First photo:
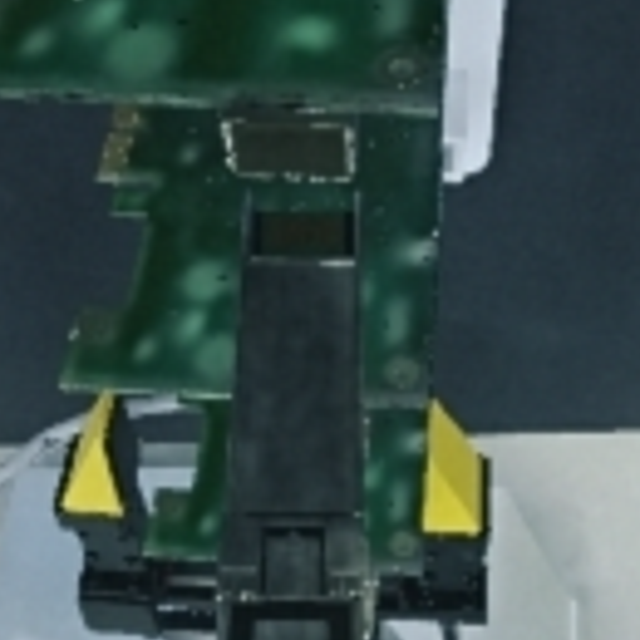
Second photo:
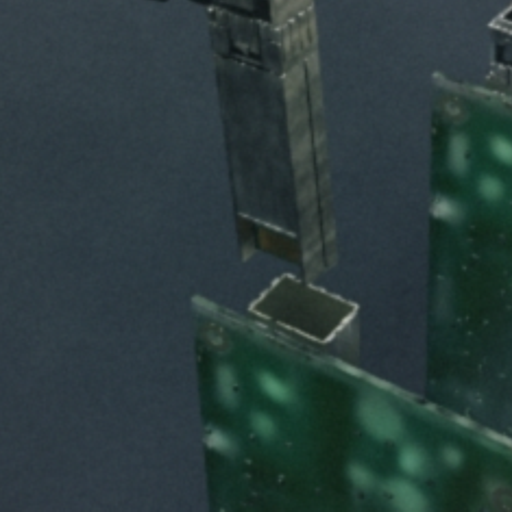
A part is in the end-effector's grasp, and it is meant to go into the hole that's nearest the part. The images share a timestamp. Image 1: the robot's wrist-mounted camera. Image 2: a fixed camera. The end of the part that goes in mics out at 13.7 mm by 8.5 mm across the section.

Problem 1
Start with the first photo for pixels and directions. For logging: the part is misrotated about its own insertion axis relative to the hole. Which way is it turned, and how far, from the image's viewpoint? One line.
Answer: clockwise 3 degrees
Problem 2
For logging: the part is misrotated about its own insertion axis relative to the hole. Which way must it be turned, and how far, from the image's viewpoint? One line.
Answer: counterclockwise 3 degrees
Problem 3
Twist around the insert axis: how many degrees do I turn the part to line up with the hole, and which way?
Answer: 3°, counterclockwise
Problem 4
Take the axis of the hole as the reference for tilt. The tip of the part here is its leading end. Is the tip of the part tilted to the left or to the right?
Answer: The tip is tilted to the left.
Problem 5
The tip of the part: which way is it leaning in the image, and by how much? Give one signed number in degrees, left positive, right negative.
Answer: 5°
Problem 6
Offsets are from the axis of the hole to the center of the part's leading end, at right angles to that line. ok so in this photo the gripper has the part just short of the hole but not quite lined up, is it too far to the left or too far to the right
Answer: too far to the right
